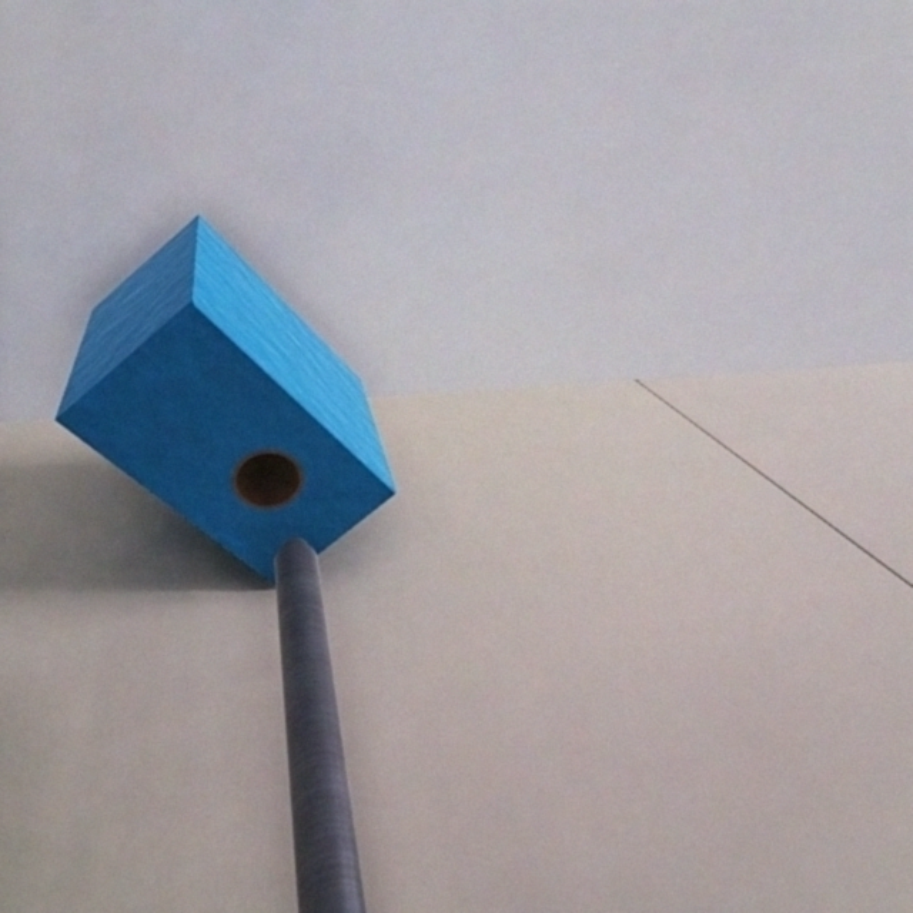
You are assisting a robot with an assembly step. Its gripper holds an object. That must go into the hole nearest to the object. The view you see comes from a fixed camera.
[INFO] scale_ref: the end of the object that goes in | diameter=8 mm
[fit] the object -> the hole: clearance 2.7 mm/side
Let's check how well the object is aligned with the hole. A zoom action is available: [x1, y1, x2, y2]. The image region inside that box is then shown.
[130, 410, 460, 740]
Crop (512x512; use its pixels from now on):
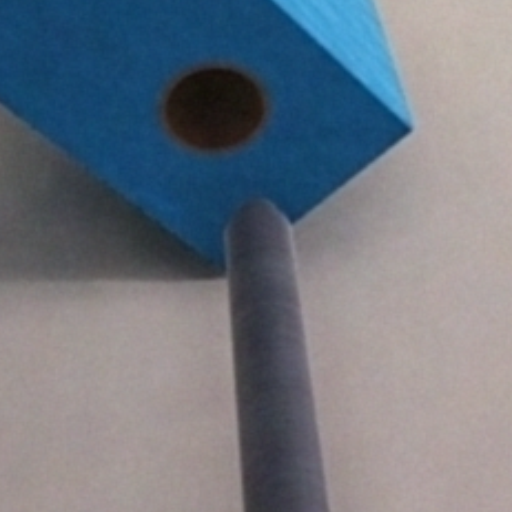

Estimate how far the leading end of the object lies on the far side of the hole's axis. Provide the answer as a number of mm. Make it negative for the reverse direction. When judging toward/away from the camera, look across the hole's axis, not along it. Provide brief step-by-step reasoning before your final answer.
Leading end at [255, 213], hole at [215, 109]
Gap along the axis ≈ 27.2 mm
Pushed straight in, it lands at [241, 98]
Its miss has a component of 8.1 px to the near side
Scale that way ≈ 5.97 px/mm
Offset = 8.1 / 5.97 = 1.4 mm
So: -1.4

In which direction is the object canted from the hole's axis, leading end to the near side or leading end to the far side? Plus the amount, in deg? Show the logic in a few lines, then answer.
Leading end at [255, 213]
30 mm back along its center line: [273, 382]
If it were straight, that would be at [277, 384]
The difference has a component of 2.5 px to the near side
At about 6.97 px/mm, that's 2.5 / 6.97 = 0.4 mm
Its tail end leans asin(0.4 / 30) = 1° that way, so its leading end points to the far side
So: far side, 1°

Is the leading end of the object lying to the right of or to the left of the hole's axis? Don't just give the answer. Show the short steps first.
Leading end at [255, 213], hole at [215, 109]
Gap along the axis ≈ 27.2 mm
Pushed straight in, it lands at [241, 98]
Its miss has a component of 27.6 px right
Scale that way ≈ 7.25 px/mm
Offset = 27.6 / 7.25 = 3.8 mm
So: right

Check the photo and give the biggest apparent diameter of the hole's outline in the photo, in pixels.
98 px

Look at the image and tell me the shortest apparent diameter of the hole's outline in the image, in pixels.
80 px

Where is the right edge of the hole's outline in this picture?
[263, 104]
